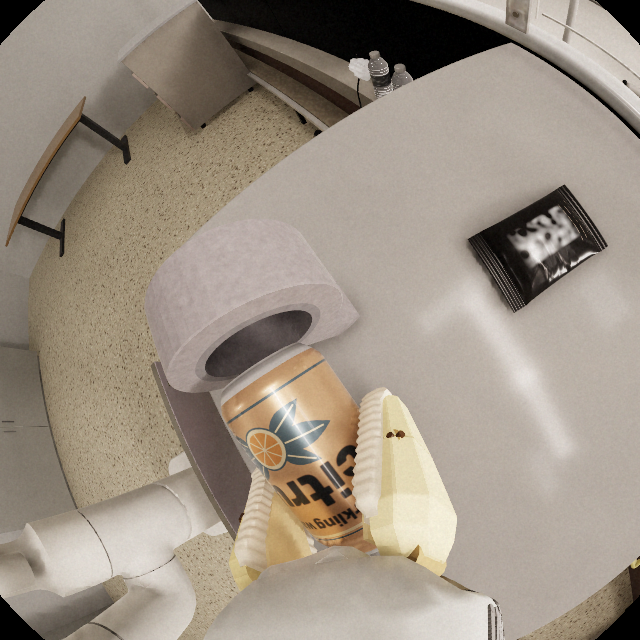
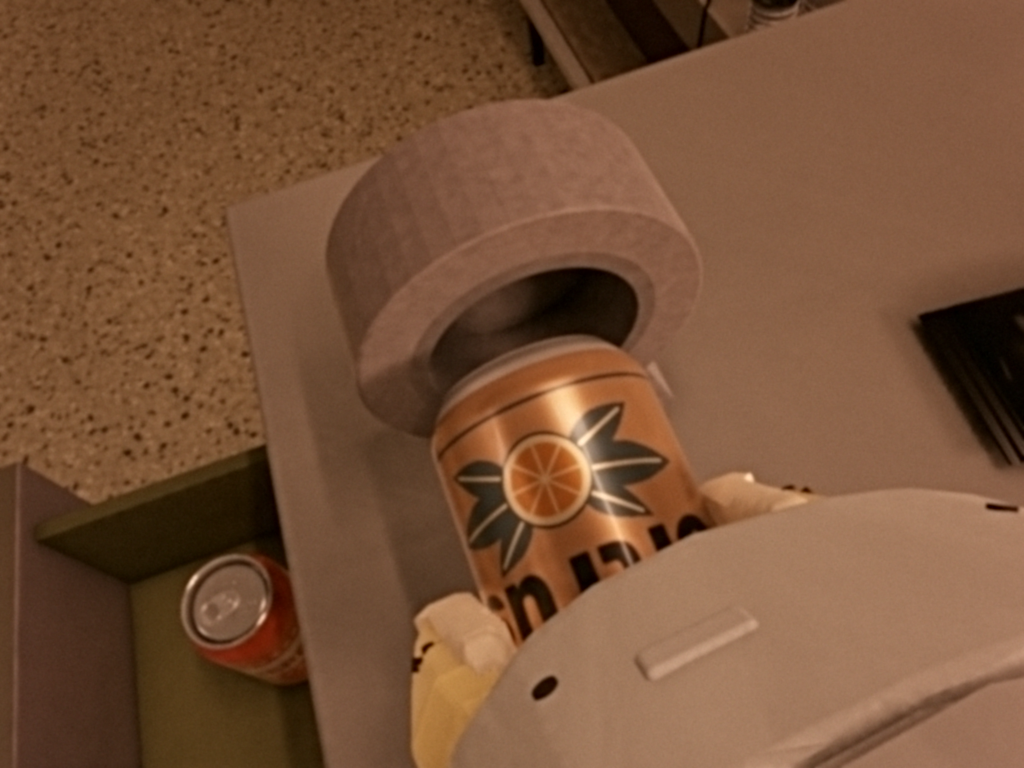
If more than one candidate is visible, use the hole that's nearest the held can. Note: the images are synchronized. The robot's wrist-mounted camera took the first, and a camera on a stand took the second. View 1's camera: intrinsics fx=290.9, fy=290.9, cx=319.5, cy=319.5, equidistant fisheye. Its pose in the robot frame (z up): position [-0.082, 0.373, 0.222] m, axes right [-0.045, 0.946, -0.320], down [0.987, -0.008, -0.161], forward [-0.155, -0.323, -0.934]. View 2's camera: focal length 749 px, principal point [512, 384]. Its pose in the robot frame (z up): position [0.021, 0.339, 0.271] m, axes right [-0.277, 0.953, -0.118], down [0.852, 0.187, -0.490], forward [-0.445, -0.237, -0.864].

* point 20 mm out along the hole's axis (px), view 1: [277, 378]
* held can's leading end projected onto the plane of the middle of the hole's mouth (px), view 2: [514, 356]
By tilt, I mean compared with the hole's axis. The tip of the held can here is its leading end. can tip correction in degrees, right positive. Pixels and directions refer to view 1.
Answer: 5
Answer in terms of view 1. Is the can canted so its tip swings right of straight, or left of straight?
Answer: Left
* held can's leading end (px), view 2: [525, 381]
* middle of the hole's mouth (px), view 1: [260, 346]
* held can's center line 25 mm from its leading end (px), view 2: [556, 458]
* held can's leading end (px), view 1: [260, 368]
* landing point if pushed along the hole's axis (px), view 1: [253, 353]
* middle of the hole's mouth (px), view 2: [535, 344]
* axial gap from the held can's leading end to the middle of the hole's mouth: 9.3 mm
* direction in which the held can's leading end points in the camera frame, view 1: [-0.57, -0.81, 0.14]
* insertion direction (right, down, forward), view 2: [-0.32, -0.80, 0.50]
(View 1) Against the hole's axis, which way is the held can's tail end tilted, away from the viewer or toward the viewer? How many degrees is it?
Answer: 9° away
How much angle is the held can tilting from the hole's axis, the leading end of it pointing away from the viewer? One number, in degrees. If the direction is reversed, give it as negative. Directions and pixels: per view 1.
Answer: -9
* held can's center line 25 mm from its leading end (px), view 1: [285, 405]
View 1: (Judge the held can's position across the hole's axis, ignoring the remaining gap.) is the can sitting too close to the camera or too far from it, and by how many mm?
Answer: too far from the camera, 4.7 mm
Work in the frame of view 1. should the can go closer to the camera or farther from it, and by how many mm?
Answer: closer to the camera, 4.7 mm
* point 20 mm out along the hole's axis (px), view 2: [559, 399]
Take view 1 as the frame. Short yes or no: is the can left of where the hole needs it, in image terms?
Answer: Yes
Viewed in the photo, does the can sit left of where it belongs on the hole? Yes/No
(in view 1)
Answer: Yes
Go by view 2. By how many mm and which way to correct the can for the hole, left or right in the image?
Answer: 7.1 mm right
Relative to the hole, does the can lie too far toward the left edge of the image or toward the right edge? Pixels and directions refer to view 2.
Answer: It lies too far toward the left edge.
